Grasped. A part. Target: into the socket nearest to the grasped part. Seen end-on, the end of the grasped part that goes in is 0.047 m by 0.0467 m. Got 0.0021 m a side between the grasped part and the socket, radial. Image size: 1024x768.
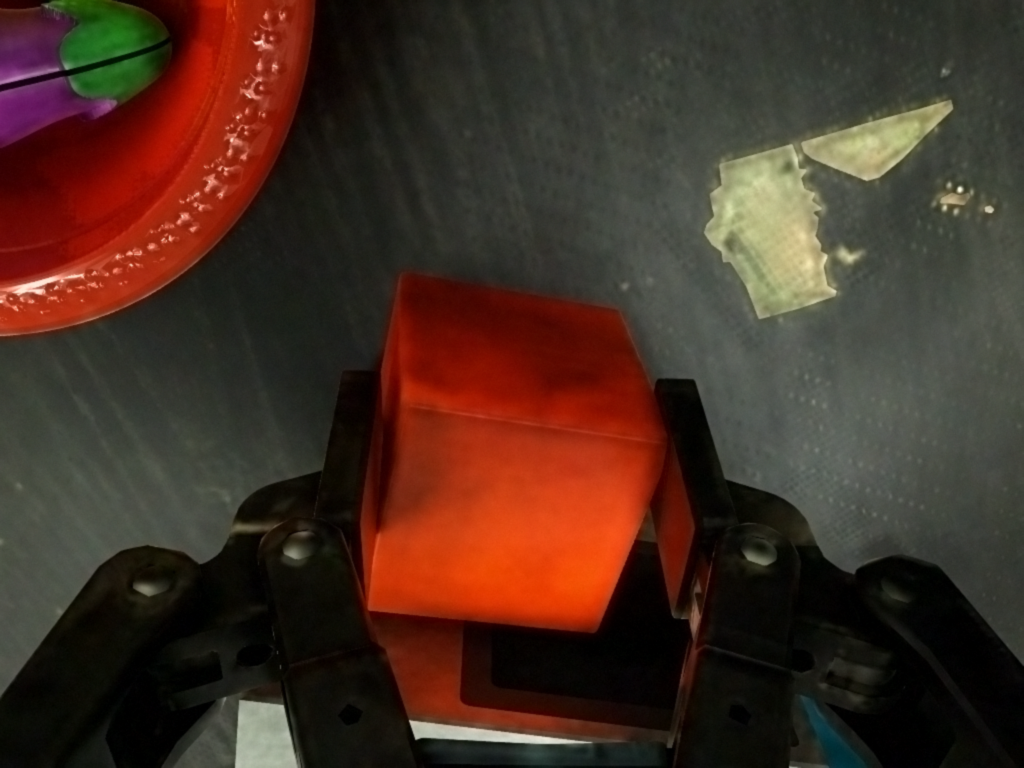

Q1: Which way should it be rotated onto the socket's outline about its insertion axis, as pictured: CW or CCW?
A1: CW
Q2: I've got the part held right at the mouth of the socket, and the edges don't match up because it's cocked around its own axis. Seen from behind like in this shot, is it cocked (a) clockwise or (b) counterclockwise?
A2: b
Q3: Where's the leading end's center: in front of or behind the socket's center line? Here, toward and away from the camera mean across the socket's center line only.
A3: behind
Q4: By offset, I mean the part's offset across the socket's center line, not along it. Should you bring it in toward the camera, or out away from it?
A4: In toward the camera
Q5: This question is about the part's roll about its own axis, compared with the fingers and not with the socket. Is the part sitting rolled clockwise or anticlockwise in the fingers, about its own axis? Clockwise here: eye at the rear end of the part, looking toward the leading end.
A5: anticlockwise
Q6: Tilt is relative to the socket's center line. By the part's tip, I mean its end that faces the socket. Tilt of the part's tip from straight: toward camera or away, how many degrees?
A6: Away, 7°
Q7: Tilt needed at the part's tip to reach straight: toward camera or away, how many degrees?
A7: Toward, 7°
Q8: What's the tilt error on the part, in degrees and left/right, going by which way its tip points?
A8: 6° left
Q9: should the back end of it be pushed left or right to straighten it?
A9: left
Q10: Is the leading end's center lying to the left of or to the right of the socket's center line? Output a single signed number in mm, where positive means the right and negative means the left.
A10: -32.0
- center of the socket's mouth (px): [613, 616]
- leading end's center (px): [471, 540]
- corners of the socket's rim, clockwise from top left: [493, 533], [708, 562], [763, 721], [489, 687]
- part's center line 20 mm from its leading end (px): [494, 465]
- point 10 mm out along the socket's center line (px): [623, 577]
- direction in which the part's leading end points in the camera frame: [-0.25, 0.83, 0.51]
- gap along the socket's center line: 9.0 mm
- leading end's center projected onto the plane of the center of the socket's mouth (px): [465, 576]
